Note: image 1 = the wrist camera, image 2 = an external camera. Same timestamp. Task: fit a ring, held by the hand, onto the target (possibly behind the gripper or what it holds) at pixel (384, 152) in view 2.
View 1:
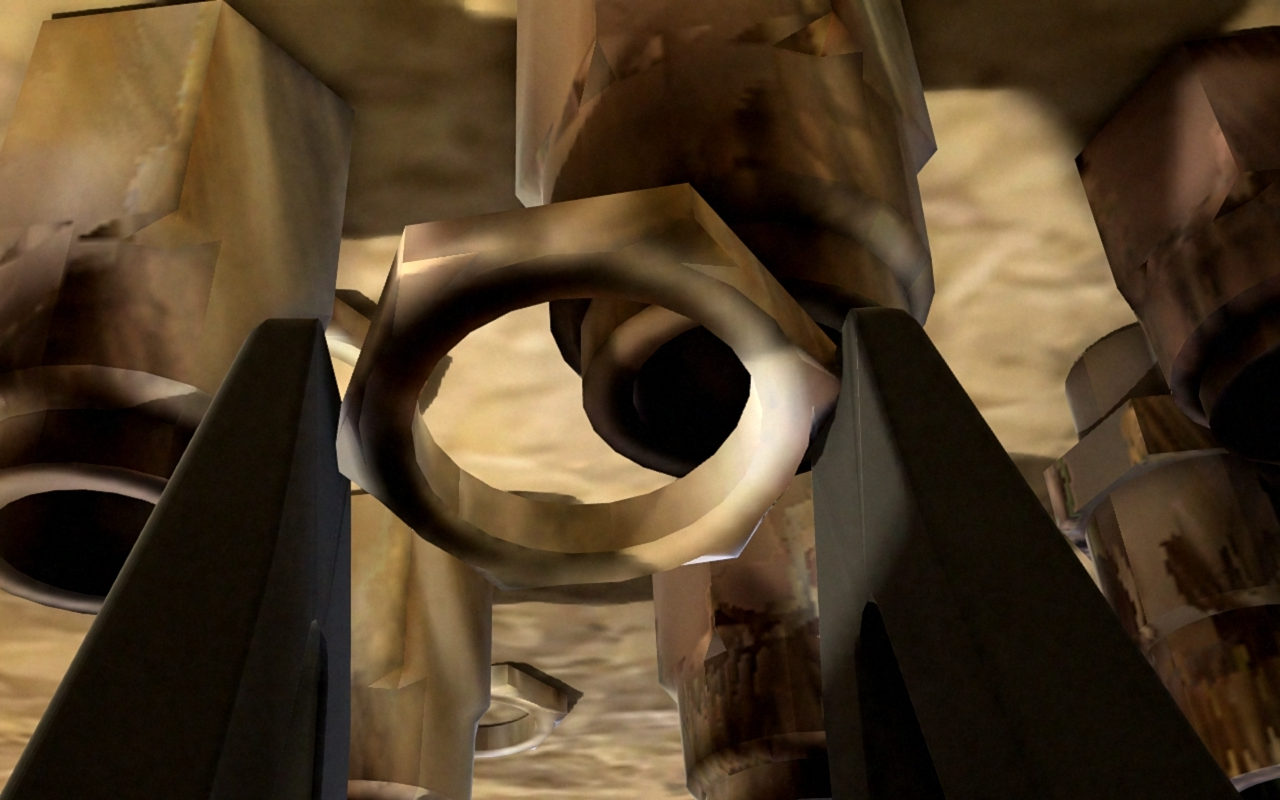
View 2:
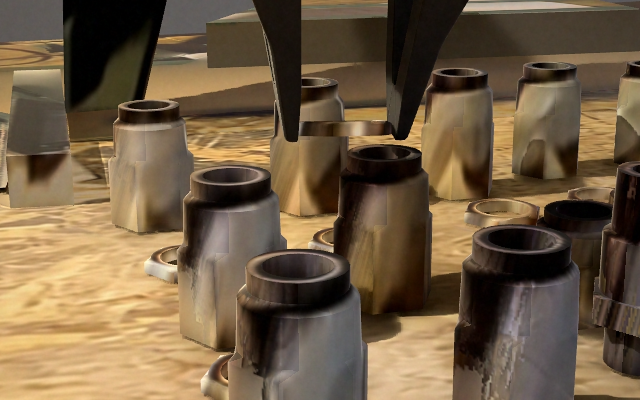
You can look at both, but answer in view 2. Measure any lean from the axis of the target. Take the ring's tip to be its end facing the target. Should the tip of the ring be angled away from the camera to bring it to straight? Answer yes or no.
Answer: yes
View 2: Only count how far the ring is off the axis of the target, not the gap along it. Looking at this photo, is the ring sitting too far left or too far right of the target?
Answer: It's sitting too far left.
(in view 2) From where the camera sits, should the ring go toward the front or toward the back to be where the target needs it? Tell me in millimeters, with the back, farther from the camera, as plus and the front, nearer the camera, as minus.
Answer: -4.0 mm
